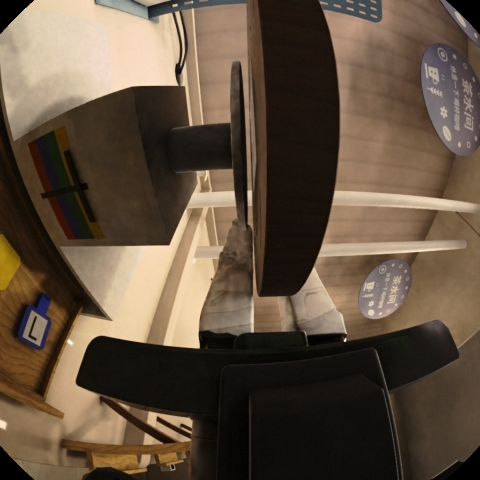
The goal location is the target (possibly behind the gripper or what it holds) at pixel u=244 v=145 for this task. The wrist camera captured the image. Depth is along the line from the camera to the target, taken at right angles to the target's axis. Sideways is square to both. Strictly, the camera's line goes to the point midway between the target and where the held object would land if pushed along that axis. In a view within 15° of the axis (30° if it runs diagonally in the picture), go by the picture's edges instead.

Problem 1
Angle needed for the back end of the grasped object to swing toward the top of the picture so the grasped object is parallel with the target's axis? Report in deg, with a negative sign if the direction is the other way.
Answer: 0.3
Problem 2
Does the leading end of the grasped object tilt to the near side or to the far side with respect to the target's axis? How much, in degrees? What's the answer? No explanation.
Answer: Near side, 0.9°
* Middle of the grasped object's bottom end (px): [252, 132]
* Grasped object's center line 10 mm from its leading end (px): [275, 132]
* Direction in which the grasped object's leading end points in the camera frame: [-1.00, 0.02, 0.04]
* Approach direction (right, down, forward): [-1.00, 0.02, 0.06]
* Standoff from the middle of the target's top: 3.6 mm
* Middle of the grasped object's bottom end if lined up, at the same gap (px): [252, 145]
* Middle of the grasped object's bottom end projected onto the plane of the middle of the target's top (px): [244, 132]
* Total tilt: 0.9°
